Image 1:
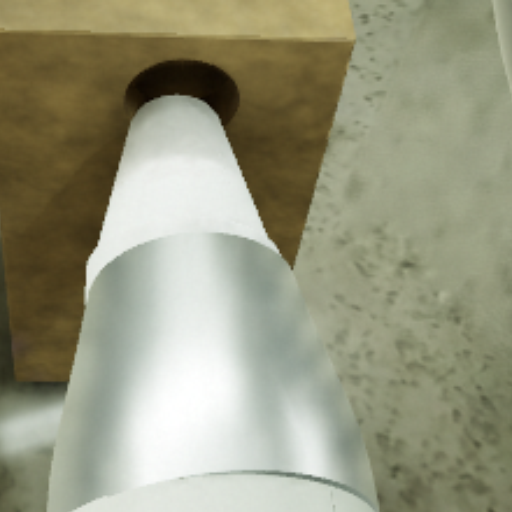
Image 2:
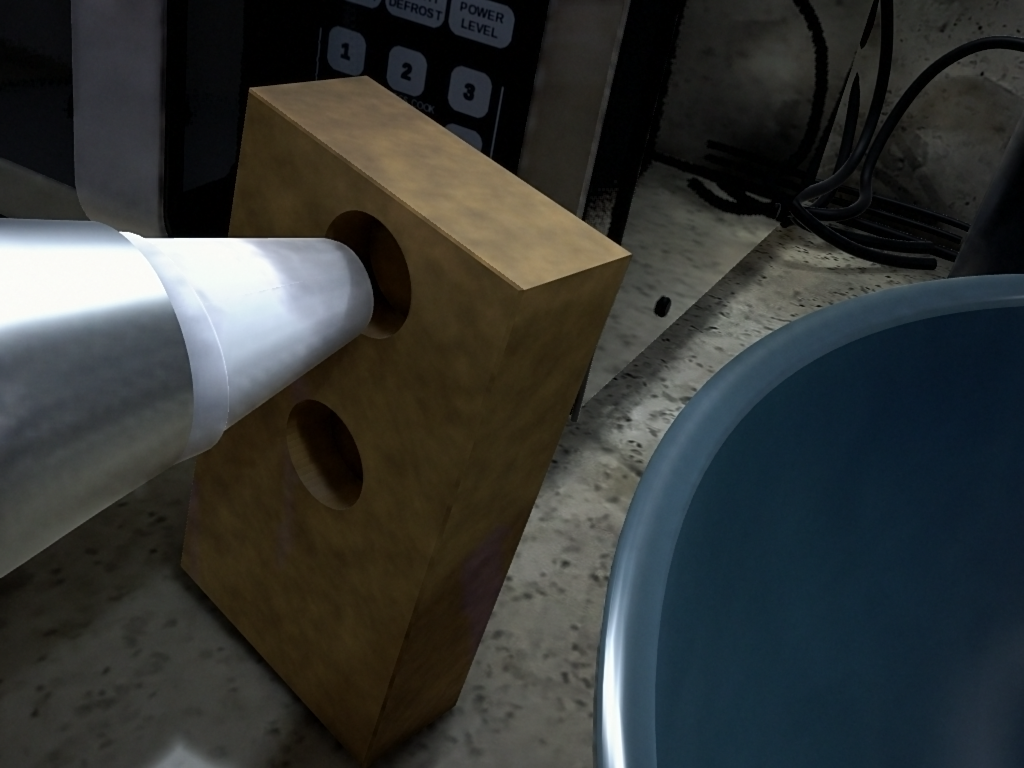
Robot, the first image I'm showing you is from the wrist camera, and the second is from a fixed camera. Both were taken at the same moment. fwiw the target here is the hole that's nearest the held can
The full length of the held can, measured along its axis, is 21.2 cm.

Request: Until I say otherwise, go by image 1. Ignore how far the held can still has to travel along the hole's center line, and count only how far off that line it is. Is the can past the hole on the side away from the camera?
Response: Yes
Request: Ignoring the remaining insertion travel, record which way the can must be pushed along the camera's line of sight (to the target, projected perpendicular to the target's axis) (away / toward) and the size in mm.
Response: Toward, 3 mm
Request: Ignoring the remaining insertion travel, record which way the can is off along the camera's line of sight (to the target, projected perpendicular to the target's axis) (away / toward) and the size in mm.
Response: Away, 3 mm
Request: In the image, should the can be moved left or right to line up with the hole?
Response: Right
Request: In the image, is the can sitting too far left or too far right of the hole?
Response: Left
